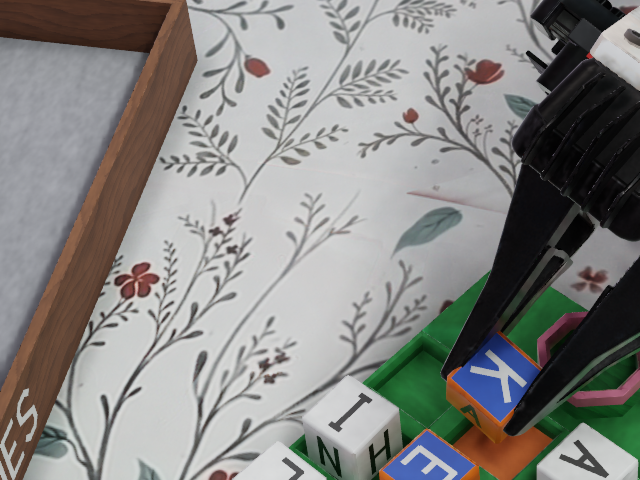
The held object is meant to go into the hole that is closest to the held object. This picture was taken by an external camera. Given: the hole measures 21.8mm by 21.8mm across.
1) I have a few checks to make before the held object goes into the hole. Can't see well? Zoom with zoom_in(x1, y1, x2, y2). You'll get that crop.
zoom_in(370, 230, 620, 480)
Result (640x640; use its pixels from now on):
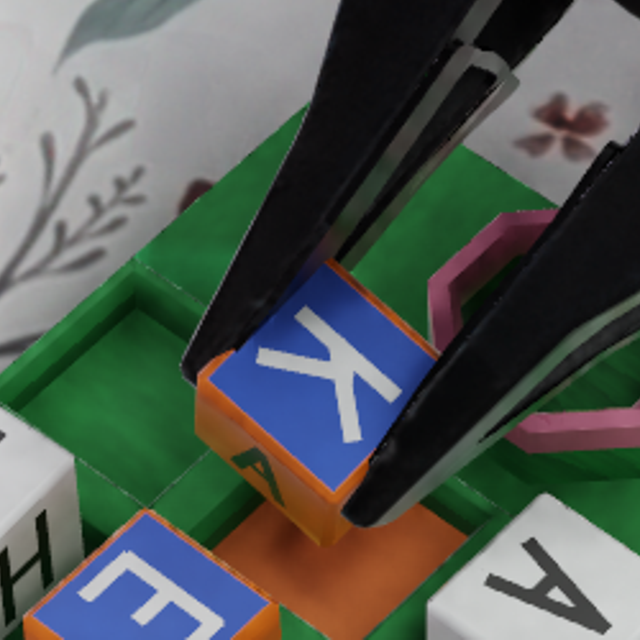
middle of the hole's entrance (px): (338, 526)
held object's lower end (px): (319, 426)
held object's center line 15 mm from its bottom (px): (325, 388)
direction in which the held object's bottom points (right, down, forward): [0.05, 0.34, 0.94]
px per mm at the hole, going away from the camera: 7.4
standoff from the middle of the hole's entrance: 17 mm
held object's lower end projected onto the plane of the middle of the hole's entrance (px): (323, 517)
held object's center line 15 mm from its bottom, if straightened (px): (316, 340)
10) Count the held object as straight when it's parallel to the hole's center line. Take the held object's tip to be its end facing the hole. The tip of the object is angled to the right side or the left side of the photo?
It is angled to the left side.
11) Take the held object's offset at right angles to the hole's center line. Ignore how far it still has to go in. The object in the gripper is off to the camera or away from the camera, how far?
Away from the camera, 1 mm.
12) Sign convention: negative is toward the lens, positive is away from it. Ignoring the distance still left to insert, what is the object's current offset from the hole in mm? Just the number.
1
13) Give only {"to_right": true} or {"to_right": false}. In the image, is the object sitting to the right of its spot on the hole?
{"to_right": false}
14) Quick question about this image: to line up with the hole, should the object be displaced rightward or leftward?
It should be displaced rightward.
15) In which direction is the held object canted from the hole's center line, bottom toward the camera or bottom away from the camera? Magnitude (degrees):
22 degrees away
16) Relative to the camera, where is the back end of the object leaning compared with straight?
Toward the camera
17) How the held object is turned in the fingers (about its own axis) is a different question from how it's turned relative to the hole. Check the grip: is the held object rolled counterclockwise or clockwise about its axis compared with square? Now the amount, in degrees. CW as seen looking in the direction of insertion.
1 degree clockwise
